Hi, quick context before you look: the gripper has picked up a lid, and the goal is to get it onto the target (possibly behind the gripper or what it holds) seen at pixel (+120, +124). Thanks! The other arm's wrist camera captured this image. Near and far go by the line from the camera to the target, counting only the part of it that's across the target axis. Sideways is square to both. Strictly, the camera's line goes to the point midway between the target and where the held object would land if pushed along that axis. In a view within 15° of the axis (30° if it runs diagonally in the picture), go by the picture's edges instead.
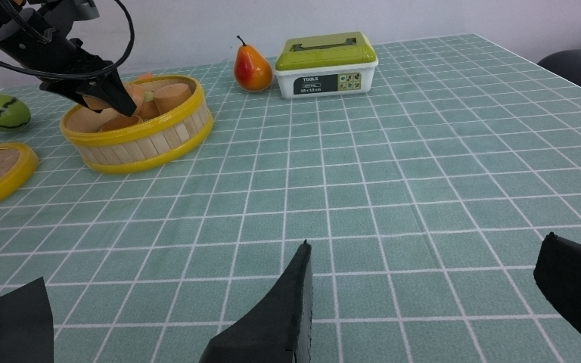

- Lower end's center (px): (112, 100)
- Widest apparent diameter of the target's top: 41 px
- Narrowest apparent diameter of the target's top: 14 px
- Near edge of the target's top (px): (124, 130)
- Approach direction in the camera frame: [0.12, 0.75, 0.65]
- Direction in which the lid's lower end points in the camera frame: [0.11, 0.77, 0.63]
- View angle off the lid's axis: 74.6 deg
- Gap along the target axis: 34.8 mm
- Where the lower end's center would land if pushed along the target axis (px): (124, 121)
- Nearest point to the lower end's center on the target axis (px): (108, 103)
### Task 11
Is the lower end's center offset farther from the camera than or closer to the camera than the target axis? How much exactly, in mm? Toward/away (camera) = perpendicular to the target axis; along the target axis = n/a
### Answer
Unclear from this view: somewhere between 10.0 mm closer and 7.0 mm farther. A closer look or another angle would help.
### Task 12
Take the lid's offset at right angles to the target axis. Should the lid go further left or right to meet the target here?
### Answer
left
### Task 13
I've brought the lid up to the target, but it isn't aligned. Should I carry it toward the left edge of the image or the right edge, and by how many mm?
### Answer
The left edge, 6.1 mm
